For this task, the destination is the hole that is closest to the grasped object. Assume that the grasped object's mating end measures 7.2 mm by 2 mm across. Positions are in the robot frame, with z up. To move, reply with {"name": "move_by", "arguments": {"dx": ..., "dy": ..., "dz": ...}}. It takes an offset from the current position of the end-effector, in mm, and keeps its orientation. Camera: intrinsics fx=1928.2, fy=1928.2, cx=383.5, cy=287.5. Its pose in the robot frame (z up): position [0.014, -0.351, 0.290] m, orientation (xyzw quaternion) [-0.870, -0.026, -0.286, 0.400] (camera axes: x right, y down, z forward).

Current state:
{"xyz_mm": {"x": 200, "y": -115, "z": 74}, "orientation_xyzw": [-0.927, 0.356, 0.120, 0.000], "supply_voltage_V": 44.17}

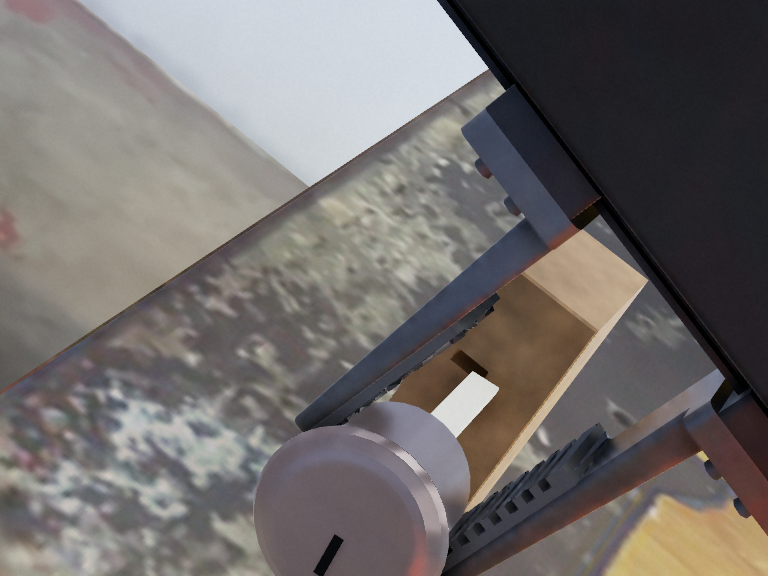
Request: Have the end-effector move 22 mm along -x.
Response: {"name": "move_by", "arguments": {"dx": -22, "dy": 0, "dz": 0}}

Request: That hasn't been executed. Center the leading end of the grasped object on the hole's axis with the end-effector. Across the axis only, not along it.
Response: {"name": "move_by", "arguments": {"dx": -4, "dy": 4, "dz": -1}}
